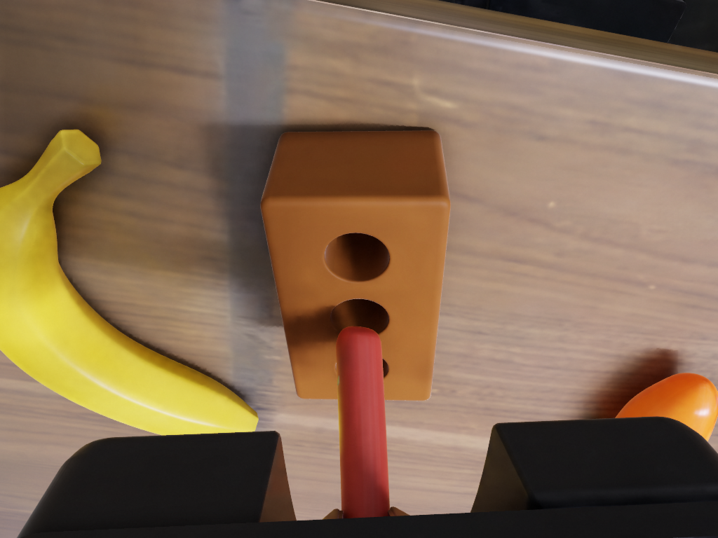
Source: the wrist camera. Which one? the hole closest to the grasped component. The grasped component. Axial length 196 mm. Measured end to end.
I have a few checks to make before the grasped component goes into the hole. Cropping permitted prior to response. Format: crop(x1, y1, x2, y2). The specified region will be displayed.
crop(200, 200, 530, 530)
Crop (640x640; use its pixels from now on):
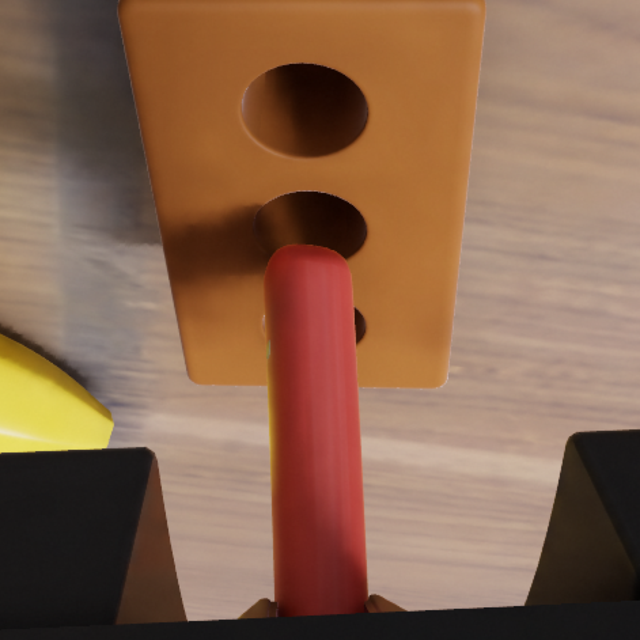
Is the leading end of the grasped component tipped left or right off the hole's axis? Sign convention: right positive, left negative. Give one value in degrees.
-1
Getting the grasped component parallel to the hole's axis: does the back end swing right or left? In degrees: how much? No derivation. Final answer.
Left, 1 degree
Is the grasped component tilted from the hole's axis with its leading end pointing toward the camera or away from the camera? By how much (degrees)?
Toward, 15 degrees
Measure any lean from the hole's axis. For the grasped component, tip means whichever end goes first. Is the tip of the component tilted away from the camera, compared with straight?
No
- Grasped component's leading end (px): (306, 251)
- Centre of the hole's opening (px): (309, 230)
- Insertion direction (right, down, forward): [0.04, -0.67, 0.74]
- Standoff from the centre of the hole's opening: 4.8 mm
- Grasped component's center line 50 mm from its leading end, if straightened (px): (291, 527)
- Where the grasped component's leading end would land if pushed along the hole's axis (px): (307, 231)
